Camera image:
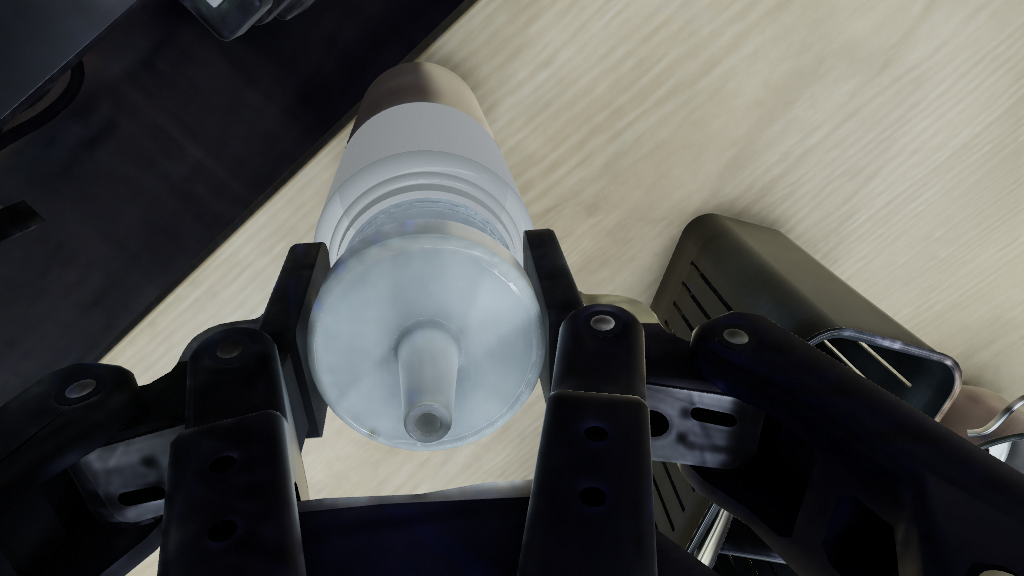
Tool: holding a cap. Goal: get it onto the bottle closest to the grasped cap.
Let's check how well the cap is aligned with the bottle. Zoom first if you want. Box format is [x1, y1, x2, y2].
[230, 80, 620, 470]
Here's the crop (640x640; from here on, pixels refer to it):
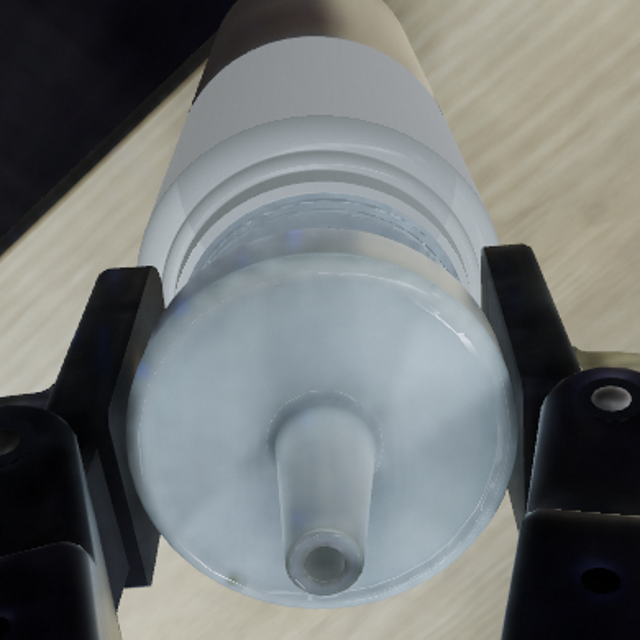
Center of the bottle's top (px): [327, 345]
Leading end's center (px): [326, 404]
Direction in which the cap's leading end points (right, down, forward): [-0.11, -0.33, 0.94]
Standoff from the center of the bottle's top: 14 mm
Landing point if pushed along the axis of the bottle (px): [324, 346]
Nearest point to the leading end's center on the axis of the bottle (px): [329, 402]
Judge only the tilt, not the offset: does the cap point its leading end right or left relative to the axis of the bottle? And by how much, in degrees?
Right, 1°
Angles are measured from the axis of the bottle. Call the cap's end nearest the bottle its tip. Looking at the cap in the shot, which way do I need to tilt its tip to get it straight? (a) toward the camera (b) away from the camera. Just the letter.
a
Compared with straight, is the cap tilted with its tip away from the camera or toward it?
It's tilted with its tip away from the camera.
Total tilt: 7°
